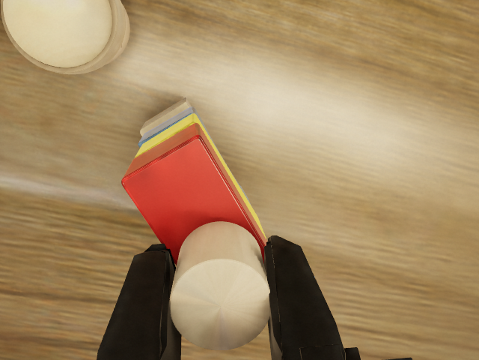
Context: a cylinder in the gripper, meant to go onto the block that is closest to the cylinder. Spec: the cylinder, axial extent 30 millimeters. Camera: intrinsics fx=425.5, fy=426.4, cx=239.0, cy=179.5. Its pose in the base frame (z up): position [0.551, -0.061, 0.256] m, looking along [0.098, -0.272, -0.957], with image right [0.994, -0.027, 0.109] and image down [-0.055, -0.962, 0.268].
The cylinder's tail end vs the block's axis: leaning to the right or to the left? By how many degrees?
3 deg left
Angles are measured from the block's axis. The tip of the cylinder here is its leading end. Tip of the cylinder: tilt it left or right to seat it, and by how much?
Left by 3°
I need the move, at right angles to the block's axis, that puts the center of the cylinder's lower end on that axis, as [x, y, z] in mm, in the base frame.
[-4.5, 10.1, 0.0]
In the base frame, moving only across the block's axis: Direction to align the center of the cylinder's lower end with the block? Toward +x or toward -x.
-x
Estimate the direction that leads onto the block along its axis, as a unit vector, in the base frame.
[0.00, 0.00, -1.00]
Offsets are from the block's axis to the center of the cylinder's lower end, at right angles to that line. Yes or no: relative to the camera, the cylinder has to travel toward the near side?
Yes
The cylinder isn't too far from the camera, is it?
Yes, it is.
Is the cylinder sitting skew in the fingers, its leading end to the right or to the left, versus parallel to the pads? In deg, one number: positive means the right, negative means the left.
-1
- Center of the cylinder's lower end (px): [220, 260]
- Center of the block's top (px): [206, 232]
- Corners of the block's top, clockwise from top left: [117, 180], [199, 133], [285, 279], [211, 319]
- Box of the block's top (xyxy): [117, 133, 285, 319]
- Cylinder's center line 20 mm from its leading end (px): [220, 288]
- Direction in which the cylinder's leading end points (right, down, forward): [-0.05, -0.25, 0.97]
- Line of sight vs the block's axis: 23 deg
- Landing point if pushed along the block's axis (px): [220, 258]
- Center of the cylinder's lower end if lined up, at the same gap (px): [206, 234]
